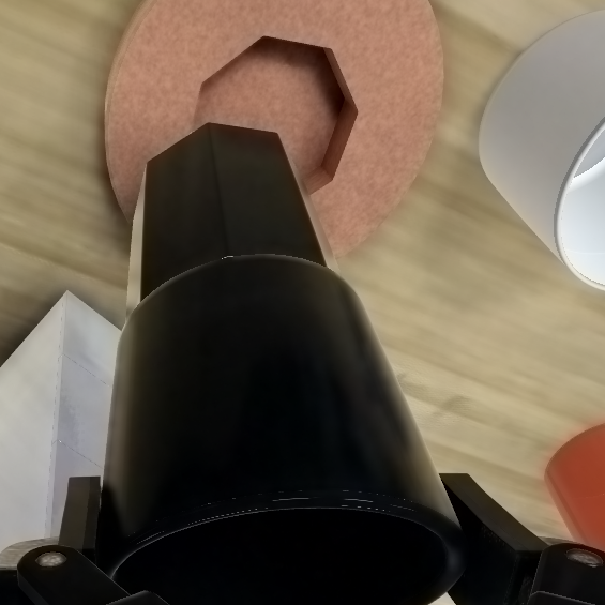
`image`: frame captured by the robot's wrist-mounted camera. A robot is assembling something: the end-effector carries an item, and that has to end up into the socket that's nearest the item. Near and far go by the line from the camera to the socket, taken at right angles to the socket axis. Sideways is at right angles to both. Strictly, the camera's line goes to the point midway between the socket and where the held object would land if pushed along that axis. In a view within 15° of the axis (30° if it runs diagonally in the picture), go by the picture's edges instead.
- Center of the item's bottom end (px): (216, 202)
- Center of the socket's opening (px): (269, 134)
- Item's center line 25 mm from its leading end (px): (224, 255)
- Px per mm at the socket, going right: 3.1
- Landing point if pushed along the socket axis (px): (201, 156)

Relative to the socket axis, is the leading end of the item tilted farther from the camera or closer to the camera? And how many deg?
13 degrees closer

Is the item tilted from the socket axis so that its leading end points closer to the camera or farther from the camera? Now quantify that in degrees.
13 degrees closer

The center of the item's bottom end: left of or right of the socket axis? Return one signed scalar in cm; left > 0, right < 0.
2.4

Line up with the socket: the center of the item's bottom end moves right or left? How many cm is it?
2.4 cm right

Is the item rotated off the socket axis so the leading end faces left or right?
Right

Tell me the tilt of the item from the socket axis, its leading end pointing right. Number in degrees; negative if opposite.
9
